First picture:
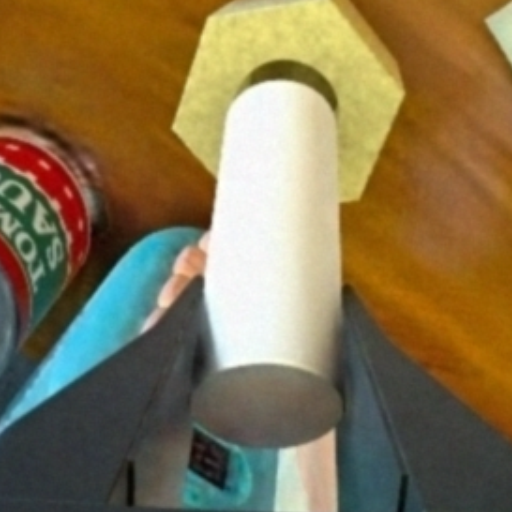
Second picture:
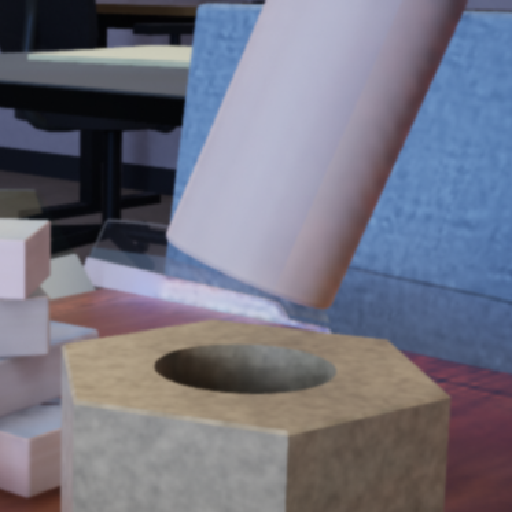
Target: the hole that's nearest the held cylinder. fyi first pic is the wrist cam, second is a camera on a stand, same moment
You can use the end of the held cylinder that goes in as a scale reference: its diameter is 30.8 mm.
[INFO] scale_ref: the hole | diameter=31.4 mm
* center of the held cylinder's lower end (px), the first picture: [280, 125]
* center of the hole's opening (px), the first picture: [285, 112]
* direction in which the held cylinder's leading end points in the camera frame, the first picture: [0.01, -0.69, 0.72]
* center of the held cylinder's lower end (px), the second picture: [246, 273]
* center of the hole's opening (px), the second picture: [245, 367]
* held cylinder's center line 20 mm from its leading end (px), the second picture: [295, 164]
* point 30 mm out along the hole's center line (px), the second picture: [250, 193]
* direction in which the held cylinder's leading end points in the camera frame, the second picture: [-0.39, 0.91, 0.14]
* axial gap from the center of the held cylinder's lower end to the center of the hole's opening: 16.4 mm
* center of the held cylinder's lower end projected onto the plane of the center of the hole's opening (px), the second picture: [243, 367]
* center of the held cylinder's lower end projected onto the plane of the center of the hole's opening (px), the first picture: [286, 111]
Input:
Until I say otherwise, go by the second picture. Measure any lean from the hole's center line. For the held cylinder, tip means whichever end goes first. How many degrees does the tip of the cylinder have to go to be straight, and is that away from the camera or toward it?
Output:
5°, away from the camera
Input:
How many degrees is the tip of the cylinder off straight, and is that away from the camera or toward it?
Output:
5°, toward the camera
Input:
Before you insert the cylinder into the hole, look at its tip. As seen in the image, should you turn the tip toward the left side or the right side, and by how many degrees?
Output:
The right side, 22 degrees
